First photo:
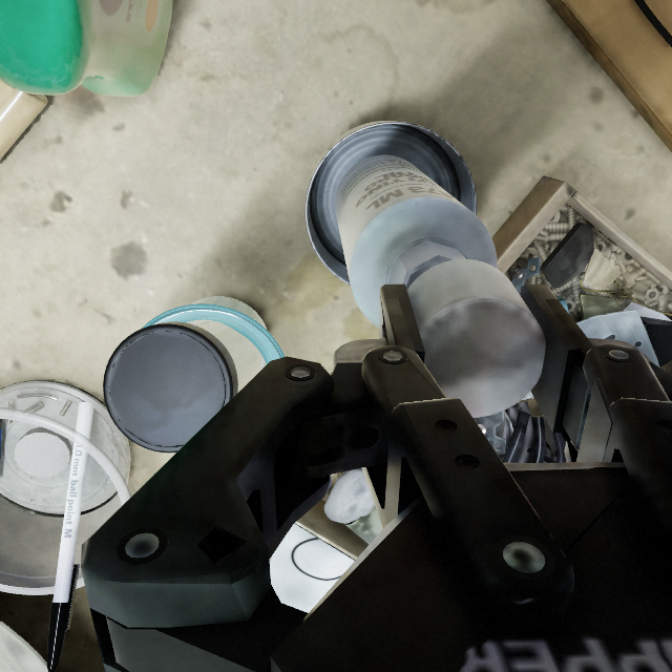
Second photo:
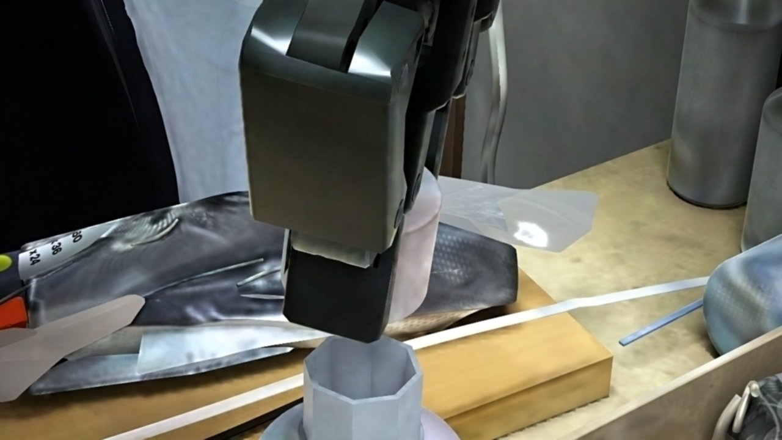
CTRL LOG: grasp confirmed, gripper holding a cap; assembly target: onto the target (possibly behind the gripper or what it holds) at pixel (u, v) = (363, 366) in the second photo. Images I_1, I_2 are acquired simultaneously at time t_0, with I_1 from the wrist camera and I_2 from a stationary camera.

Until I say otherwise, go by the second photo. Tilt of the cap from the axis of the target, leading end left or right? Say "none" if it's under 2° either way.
Left
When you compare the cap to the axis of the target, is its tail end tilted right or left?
Right
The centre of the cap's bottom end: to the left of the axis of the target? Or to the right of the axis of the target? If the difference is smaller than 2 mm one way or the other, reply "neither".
Left
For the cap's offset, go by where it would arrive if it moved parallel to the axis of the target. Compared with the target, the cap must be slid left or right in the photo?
Right
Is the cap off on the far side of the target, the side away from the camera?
Yes
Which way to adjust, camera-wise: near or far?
Near.
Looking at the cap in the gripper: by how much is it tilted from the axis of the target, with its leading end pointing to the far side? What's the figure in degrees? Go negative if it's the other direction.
2.8
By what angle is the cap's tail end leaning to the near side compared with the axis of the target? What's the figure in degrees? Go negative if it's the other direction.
2.8
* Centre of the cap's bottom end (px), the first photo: x=458, y=315
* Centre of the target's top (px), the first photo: x=439, y=298
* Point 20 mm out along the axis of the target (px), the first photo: x=453, y=321
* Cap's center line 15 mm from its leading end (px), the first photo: x=469, y=341
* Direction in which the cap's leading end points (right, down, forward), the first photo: [-0.01, -0.45, 0.89]
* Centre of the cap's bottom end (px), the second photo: x=354, y=279
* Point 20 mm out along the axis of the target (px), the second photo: x=365, y=294
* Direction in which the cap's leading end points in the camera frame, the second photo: [-0.12, 0.79, 0.60]
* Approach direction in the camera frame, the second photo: [-0.03, 0.82, 0.57]
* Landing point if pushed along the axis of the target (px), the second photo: x=351, y=363
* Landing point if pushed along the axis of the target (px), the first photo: x=442, y=289
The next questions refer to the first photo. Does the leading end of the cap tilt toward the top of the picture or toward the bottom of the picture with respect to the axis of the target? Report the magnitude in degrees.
5.6° up
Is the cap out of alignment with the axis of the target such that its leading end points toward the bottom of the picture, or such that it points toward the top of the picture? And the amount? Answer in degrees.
5.6° up
